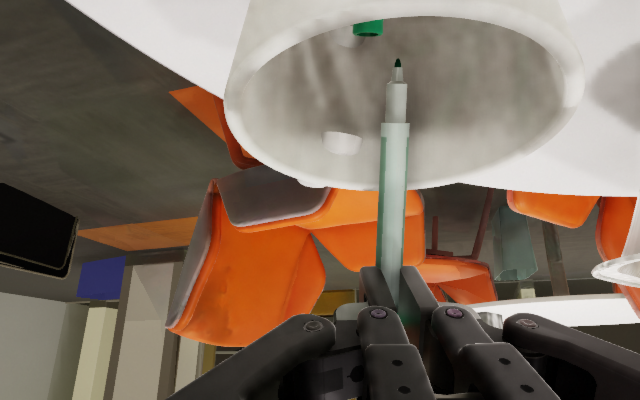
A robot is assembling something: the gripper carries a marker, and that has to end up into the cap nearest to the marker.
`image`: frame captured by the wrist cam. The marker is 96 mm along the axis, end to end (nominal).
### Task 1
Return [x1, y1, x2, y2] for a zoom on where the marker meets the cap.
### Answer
[330, 0, 500, 170]
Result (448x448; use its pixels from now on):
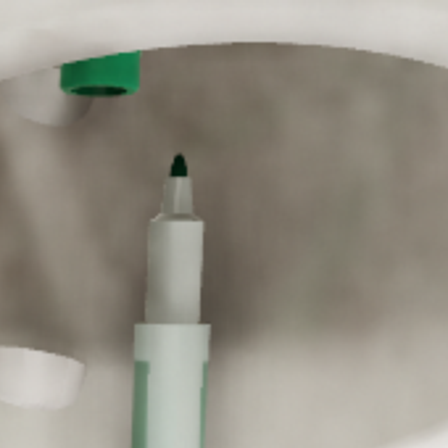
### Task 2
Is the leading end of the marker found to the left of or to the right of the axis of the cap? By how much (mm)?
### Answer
10.6 mm right
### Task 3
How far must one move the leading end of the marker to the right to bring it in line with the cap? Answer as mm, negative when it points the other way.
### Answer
-10.6
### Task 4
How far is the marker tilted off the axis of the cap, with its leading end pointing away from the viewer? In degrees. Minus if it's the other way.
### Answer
-0.6
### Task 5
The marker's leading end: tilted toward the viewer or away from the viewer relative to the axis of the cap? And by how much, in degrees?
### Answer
0.6° toward
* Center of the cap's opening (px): x=99, y=91
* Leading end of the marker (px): x=179, y=153
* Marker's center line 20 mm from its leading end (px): x=172, y=311
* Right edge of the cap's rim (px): x=127, y=91
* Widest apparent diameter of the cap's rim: 56 px
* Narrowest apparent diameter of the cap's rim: 9 px
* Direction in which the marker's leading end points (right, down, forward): [0.01, -0.98, -0.21]
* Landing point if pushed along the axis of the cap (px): x=182, y=93
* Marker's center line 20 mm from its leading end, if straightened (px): x=170, y=311
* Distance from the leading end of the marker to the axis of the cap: 10.7 mm
